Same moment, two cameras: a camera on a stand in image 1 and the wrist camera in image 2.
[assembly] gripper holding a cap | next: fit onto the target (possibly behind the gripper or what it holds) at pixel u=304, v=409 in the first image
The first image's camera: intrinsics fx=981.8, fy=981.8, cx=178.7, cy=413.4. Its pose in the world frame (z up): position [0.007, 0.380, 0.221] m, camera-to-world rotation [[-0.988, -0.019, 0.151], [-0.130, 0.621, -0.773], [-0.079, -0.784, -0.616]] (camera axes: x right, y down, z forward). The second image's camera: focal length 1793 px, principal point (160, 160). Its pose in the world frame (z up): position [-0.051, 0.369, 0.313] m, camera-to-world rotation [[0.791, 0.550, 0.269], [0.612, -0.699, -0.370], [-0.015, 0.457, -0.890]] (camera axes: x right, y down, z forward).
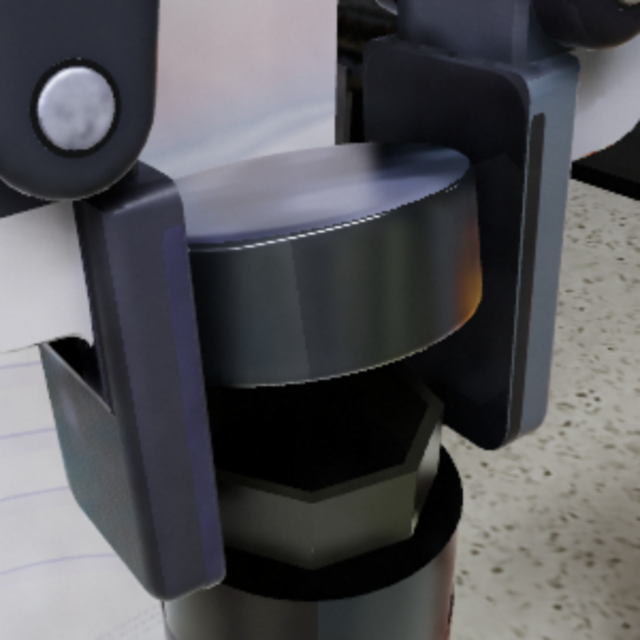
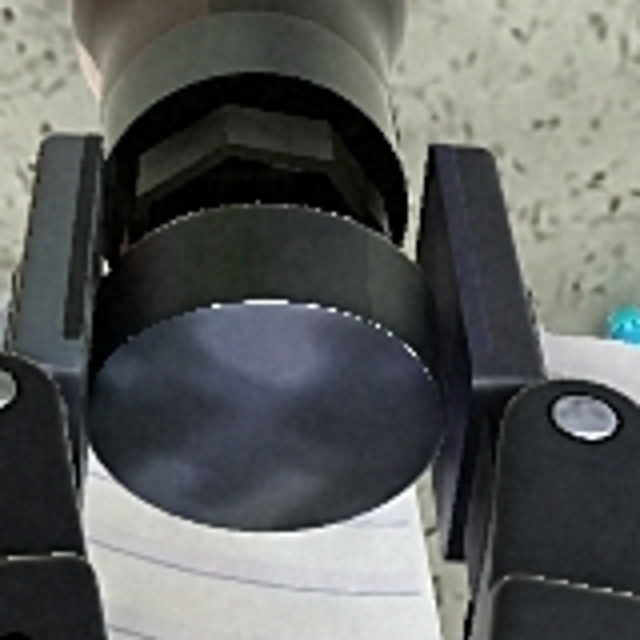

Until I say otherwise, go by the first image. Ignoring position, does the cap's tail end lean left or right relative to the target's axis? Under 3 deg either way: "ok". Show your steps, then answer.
Leading end at (299, 317)
10 mm back along its center line: (284, 211)
If it were straight, that would be at (298, 219)
The difference has a component of 15.0 px left
At about 11.53 px/mm, that's 15.0 / 11.53 = 1.3 mm
Its tail end leans asin(1.3 / 10) = 7° that way, so its leading end points right
So: Left
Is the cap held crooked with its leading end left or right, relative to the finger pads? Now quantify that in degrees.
0 deg
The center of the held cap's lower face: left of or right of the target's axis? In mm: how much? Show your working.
Leading end at (299, 317), target at (304, 409)
Gap along the axis ≈ 11.0 mm
Pushed straight on, it lands at (299, 410)
Its miss has a component of 4.3 px left
Scale that way ≈ 10.13 px/mm
Offset = 4.3 / 10.13 = 0.4 mm
So: Left, 0.4 mm
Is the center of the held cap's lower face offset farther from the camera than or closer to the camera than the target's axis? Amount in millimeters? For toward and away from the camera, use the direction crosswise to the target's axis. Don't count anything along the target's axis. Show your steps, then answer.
The first image: leading end at (299, 317), target at (304, 409)
The second image: leading end at (263, 323), target at (254, 264)
Let g be the gap along the axis, d the offset away from the first image's camera, and s the offset to the right in the first image
s ≈ -0.4 mm
In the first image it looks 8.5 mm out along the axis: 0.79 g + 0.62 d = 8.5
In the second image it looks 0.5 mm across the axis (right is positive): -0.64 d - 0.76 s = 0.5
Solving: g = 11.0 mm, d = -0.3 mm
So: Closer, 0.3 mm
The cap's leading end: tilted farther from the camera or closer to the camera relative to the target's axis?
Closer
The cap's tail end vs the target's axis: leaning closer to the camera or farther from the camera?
Farther
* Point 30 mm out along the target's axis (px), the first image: (303, 116)
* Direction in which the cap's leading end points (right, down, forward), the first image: [0.18, 0.90, 0.40]
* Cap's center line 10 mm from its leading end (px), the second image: (263, 406)
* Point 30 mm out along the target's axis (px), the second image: (265, 445)
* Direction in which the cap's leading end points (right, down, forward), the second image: [0.04, -0.67, 0.74]
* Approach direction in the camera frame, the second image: [0.02, -0.46, 0.89]
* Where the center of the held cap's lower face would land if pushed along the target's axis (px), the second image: (259, 264)
